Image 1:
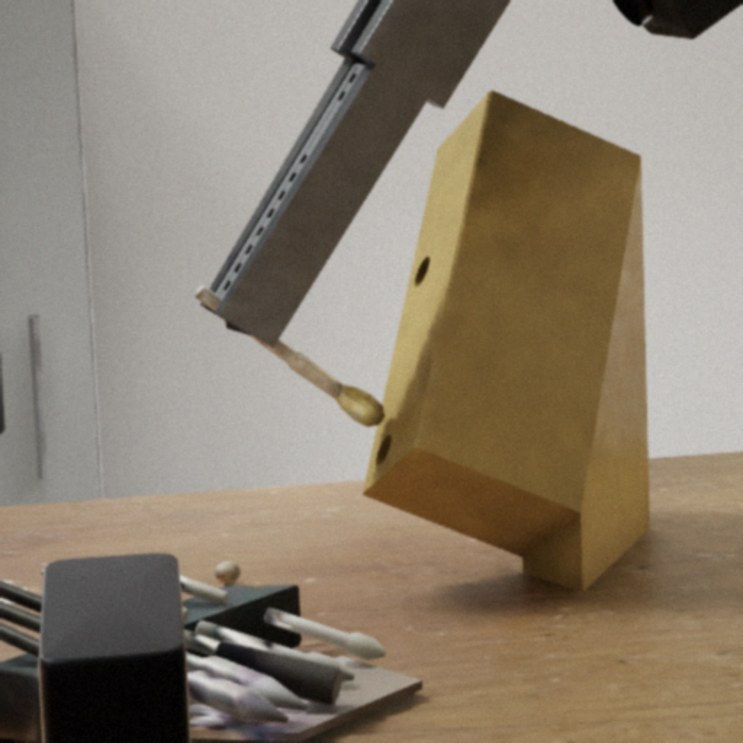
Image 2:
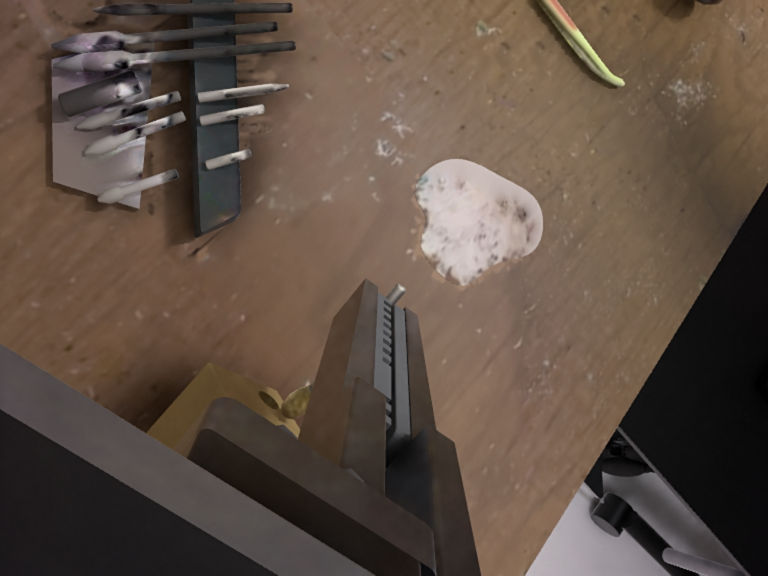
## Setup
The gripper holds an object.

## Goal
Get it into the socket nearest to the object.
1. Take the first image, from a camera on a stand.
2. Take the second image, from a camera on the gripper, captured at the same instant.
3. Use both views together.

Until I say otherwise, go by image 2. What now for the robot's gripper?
Tilt the object's rear end 13.9 degrees away from the camera, pivoting on its leading end. Shift the object 6 mm left and 4 mm away from the camera. Then guide it straight in.
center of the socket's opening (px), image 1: (383, 450)
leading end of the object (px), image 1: (380, 420)
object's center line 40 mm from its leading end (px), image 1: (220, 306)
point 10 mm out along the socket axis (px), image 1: (337, 431)
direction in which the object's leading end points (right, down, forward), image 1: [0.76, 0.55, 0.35]
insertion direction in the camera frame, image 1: [0.89, 0.36, 0.27]
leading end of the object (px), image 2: (286, 415)
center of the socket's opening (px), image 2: (268, 400)
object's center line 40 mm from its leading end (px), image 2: (384, 300)
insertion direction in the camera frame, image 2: [-0.67, 0.74, 0.12]
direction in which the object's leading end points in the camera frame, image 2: [-0.60, 0.71, 0.35]
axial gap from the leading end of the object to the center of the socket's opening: 1 mm
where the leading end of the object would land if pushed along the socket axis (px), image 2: (282, 419)
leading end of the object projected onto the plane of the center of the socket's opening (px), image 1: (387, 423)
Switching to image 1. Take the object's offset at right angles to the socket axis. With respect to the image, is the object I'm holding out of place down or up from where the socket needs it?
up
